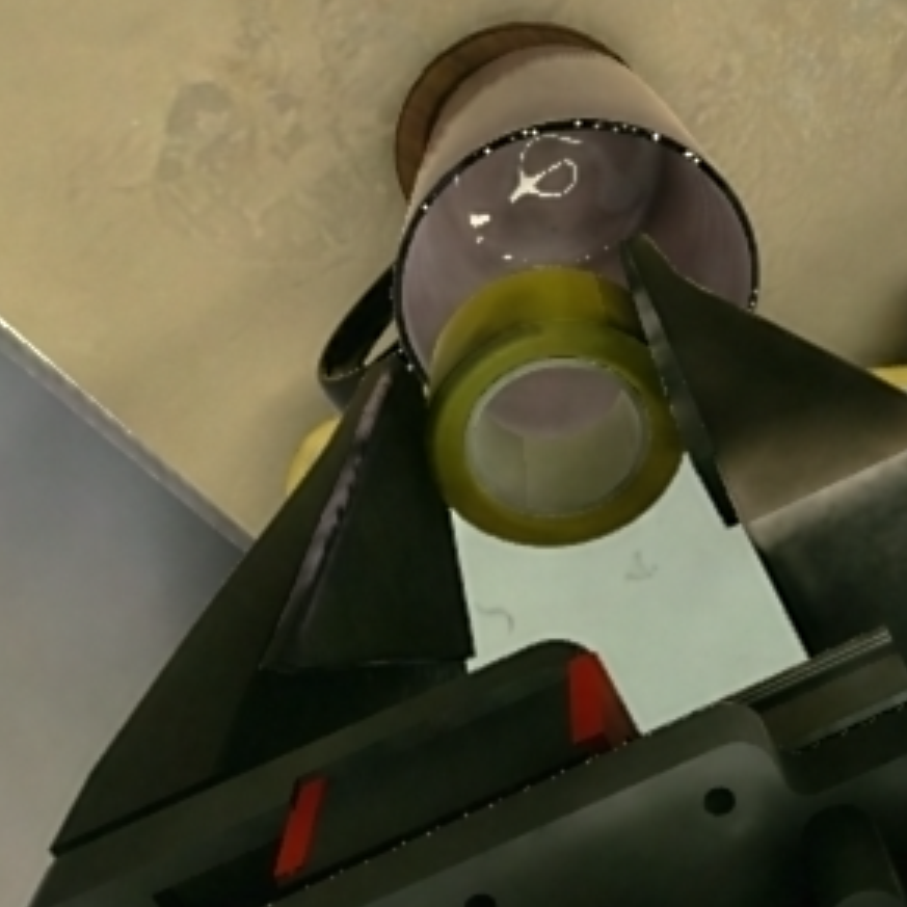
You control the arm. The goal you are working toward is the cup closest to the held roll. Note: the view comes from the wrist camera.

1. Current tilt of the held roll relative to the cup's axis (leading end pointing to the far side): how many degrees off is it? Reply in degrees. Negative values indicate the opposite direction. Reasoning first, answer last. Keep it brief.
Leading end at (550, 374)
10 mm back along its center line: (554, 409)
If it were straight, that would be at (554, 409)
The difference has a component of 0.2 px to the far side
At about 4.64 px/mm, that's 0.2 / 4.64 = 0.0 mm
Its rear end leans asin(0.0 / 10) = 0° that way
So: 0
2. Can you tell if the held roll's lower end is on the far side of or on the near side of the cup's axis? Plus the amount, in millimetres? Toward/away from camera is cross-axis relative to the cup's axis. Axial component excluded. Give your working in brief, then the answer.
Leading end at (550, 374), cup at (579, 291)
Gap along the axis ≈ 37.5 mm
Pushed straight in, it lands at (538, 275)
Its miss has a component of 23.4 px to the near side
Scale that way ≈ 3.69 px/mm
Offset = 23.4 / 3.69 = 6.3 mm
So: 6.3 mm to the near side
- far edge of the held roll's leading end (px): (567, 473)
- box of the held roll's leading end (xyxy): [430, 267, 668, 475]
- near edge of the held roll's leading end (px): (531, 268)
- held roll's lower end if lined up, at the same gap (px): (600, 393)
